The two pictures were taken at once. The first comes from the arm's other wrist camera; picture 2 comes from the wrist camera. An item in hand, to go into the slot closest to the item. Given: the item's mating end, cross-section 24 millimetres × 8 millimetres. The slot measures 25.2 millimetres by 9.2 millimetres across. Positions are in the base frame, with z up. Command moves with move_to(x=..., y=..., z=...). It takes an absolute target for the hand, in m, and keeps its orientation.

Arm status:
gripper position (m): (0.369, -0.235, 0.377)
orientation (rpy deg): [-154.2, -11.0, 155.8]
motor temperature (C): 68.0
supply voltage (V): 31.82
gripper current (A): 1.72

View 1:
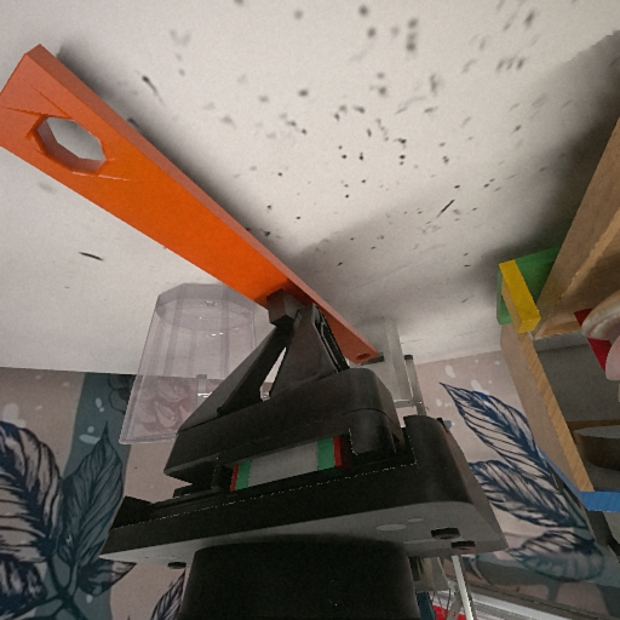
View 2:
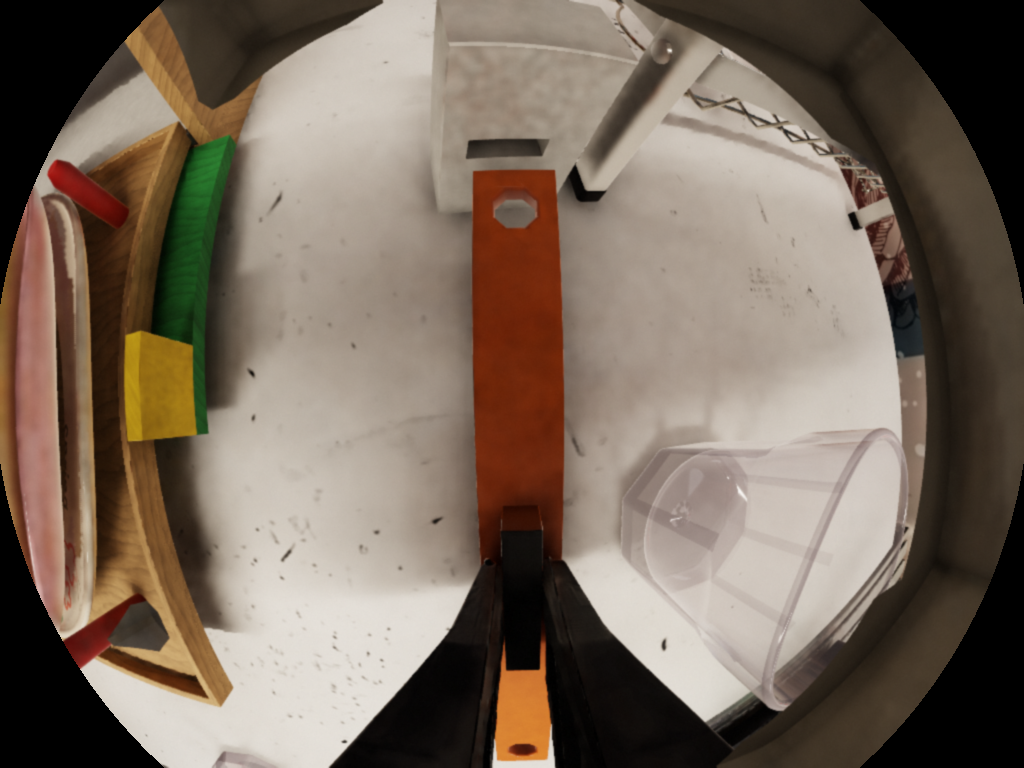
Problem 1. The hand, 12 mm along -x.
move_to(x=0.357, y=-0.235, z=0.377)
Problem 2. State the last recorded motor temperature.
68.0 C
